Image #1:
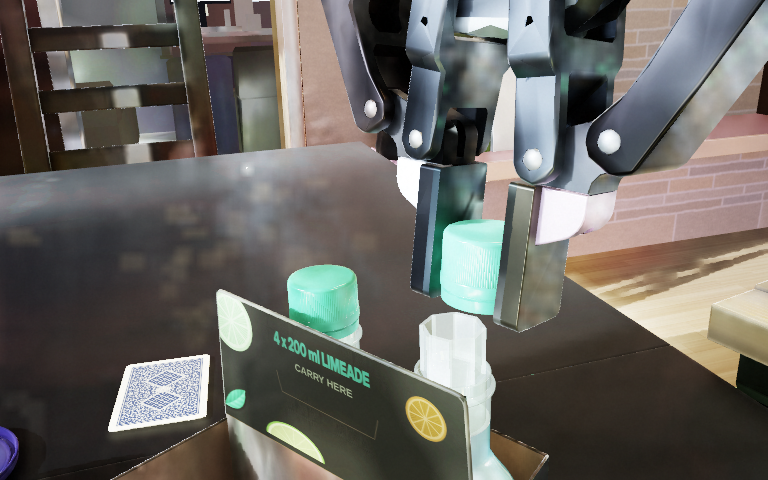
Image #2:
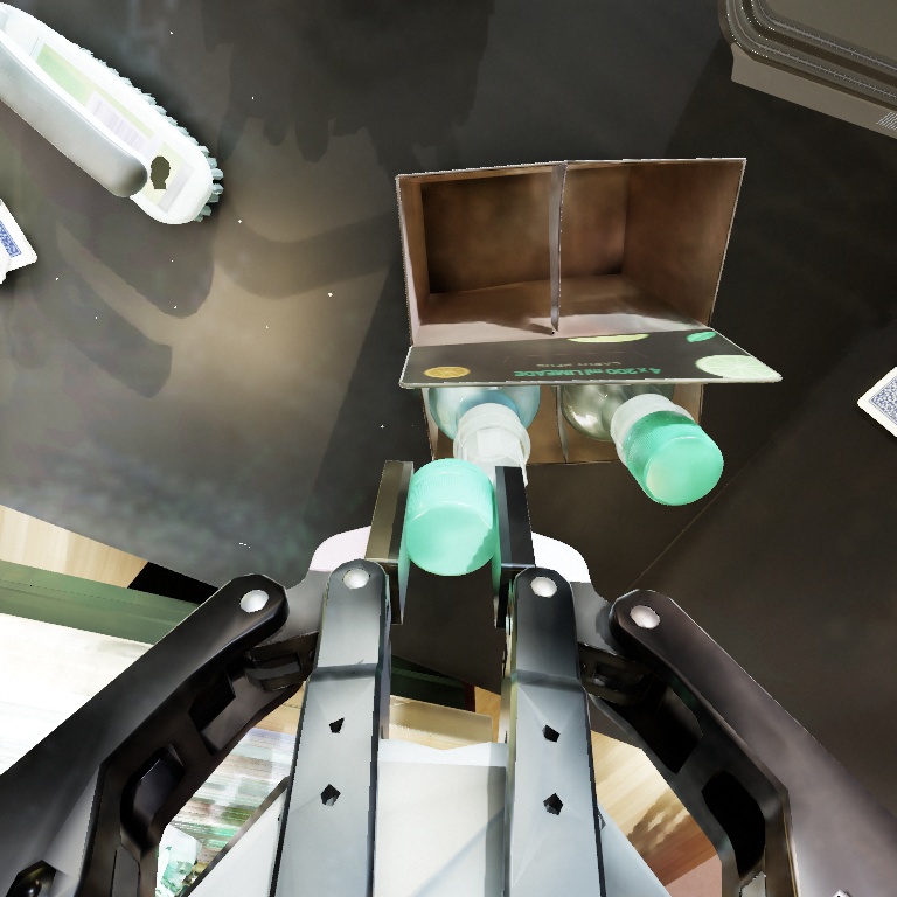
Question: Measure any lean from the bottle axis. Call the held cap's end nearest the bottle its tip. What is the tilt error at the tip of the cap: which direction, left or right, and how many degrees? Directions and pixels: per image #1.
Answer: Left, 2°
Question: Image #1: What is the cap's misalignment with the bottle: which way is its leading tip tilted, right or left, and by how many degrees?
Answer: Left, 2 degrees
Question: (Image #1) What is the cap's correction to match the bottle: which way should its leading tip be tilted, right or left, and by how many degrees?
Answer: Right, 2 degrees
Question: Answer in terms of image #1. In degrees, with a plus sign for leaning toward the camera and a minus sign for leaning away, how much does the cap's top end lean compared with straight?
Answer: -3°
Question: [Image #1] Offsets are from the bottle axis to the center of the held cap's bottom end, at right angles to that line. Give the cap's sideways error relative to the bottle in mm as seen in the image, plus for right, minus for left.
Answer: +9.3 mm
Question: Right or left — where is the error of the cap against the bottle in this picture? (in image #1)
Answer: Right
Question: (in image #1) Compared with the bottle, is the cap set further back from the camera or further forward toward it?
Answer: Further forward
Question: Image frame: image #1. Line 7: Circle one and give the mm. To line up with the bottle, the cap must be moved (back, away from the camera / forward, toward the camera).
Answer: Back, away from the camera, 11.0 mm
